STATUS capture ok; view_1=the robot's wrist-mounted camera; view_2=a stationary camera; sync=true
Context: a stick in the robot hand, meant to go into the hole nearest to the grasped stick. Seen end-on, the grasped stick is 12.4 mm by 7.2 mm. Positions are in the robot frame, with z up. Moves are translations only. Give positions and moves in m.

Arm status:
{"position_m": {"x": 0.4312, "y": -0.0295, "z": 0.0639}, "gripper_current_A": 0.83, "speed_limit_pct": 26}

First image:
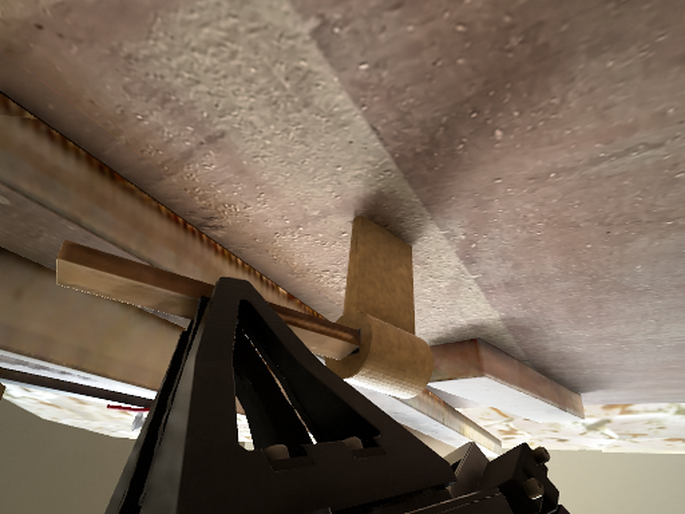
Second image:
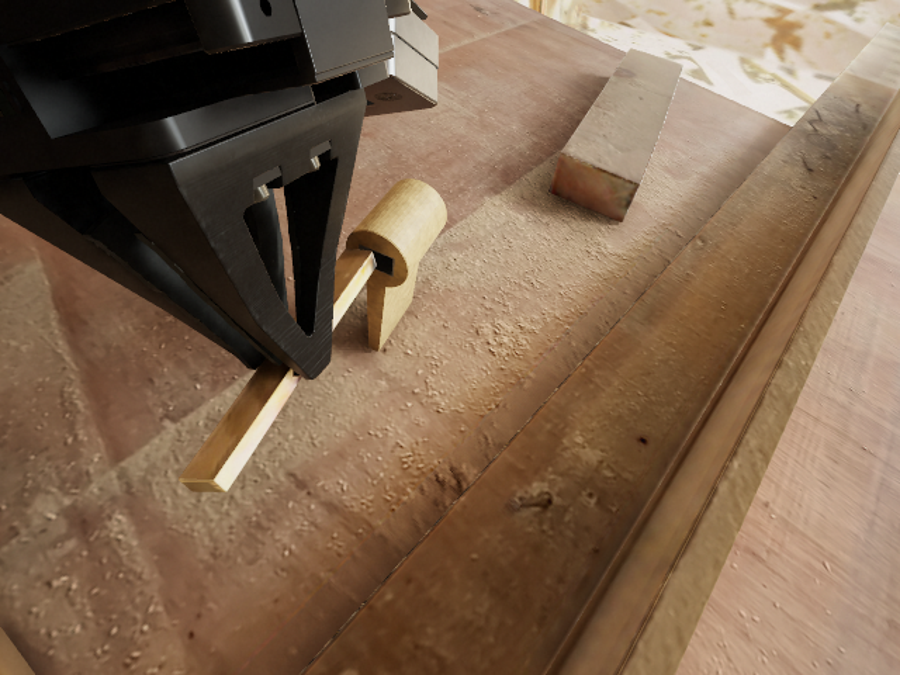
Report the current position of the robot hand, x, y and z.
{"x": 0.4312, "y": -0.0295, "z": 0.0639}
